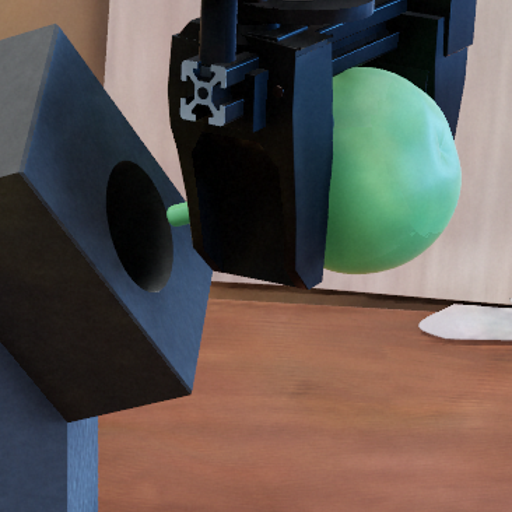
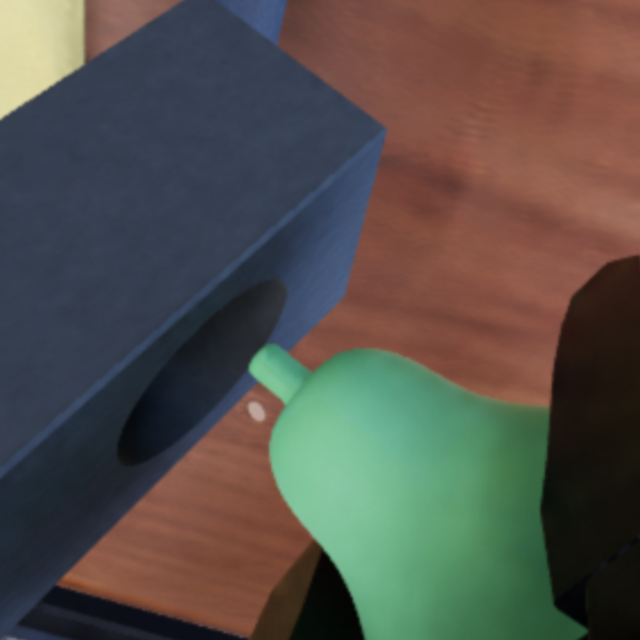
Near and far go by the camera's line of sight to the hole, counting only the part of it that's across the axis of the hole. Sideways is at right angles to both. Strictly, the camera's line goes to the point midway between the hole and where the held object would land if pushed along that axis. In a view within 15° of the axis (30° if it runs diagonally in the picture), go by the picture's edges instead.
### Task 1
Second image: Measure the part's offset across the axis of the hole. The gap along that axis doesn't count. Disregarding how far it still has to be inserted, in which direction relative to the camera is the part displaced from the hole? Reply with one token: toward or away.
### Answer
toward
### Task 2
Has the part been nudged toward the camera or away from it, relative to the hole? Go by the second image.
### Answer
Toward it
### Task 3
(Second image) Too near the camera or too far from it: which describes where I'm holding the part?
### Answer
Too near the camera.
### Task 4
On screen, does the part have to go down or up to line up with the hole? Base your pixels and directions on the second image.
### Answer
Down
